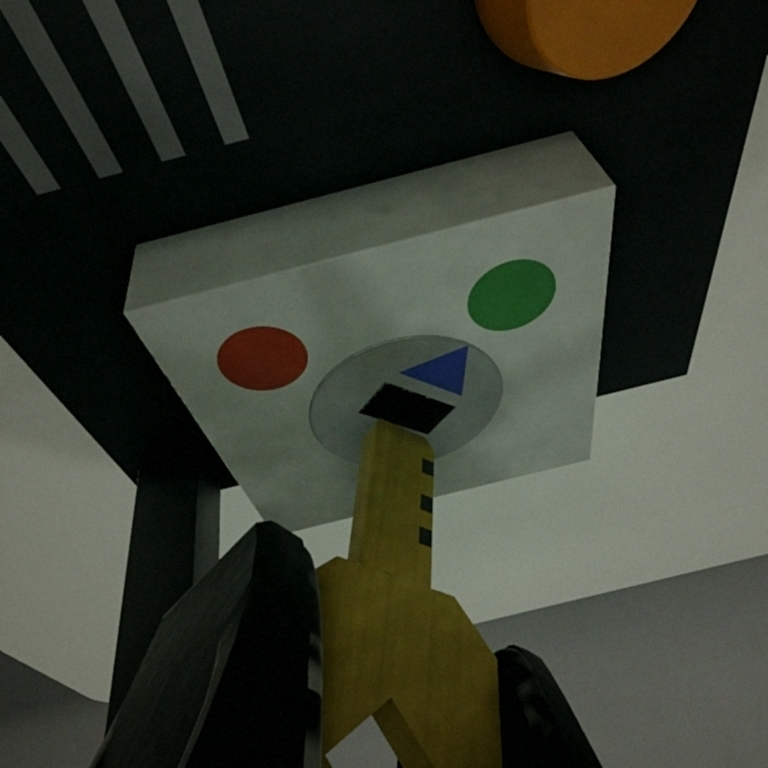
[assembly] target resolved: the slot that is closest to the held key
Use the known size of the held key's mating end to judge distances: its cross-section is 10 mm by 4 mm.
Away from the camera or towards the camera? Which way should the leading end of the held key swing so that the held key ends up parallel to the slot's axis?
Towards
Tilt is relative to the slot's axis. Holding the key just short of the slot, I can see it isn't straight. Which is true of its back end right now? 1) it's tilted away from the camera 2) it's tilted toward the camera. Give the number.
2
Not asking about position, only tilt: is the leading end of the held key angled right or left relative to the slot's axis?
Right
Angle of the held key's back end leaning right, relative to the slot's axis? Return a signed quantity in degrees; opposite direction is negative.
-13
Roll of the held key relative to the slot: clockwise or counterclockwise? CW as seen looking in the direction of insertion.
Counterclockwise
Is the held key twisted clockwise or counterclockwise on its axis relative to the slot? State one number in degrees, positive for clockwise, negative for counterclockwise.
-5
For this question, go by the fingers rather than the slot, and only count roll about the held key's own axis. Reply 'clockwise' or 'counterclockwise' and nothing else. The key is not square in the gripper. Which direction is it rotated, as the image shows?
counterclockwise
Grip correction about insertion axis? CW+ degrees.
+10°
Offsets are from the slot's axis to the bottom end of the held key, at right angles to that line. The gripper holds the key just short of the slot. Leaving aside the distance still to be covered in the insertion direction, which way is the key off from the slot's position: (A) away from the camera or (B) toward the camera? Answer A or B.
B
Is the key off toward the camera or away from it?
toward
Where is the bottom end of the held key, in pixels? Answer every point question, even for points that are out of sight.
[399, 430]
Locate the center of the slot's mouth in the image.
[407, 409]
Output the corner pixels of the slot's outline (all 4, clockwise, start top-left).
[386, 385], [450, 408], [426, 431], [363, 411]
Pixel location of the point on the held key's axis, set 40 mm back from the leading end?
[377, 729]
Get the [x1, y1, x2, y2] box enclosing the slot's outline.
[363, 385, 450, 431]
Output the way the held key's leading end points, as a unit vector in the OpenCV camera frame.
[0.08, -0.71, 0.70]
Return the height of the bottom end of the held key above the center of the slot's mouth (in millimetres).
4.4 mm
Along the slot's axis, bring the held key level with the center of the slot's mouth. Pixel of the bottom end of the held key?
[394, 408]
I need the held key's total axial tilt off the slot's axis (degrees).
13 deg
